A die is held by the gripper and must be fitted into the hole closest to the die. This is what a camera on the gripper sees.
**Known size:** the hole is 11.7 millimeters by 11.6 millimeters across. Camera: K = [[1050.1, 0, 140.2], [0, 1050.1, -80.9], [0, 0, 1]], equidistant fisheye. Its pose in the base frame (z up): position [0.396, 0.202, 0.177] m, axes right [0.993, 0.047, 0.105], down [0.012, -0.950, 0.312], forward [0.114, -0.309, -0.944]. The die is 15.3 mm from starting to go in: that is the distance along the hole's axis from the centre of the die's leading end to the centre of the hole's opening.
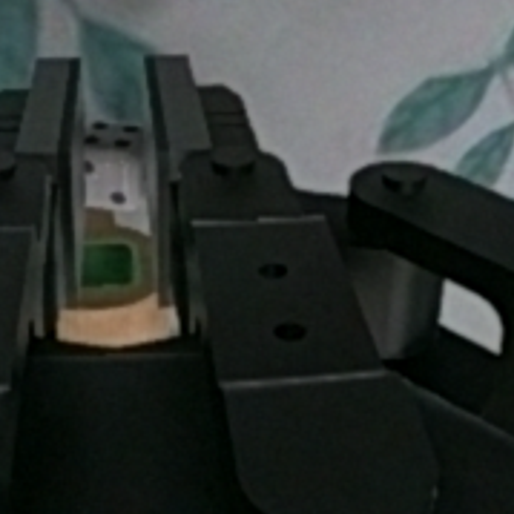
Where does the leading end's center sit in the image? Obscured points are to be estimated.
(113, 195)

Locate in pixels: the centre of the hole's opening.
(98, 264)

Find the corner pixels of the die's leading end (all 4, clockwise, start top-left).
(90, 174), (154, 182), (137, 217), (70, 208)

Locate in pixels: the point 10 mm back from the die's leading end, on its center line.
(111, 139)

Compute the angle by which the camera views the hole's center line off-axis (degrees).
53

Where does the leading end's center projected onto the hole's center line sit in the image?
(95, 188)

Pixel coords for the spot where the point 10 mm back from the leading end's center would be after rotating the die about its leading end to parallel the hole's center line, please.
(112, 140)

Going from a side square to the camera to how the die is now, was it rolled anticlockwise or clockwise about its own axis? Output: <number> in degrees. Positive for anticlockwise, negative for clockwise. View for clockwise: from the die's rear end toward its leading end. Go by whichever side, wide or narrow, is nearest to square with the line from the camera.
-17

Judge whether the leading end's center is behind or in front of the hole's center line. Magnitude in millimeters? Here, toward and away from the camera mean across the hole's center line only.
2.2 mm in front

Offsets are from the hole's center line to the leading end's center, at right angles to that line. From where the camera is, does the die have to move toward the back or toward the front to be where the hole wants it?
back

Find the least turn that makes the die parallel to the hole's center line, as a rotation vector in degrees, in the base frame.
[2, 0, 0]

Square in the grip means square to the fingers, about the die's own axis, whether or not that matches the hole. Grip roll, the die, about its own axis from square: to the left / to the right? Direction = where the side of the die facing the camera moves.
Left

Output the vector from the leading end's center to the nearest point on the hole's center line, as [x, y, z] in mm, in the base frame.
[-2.6, -0.1, -2.3]

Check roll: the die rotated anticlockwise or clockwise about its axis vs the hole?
Clockwise
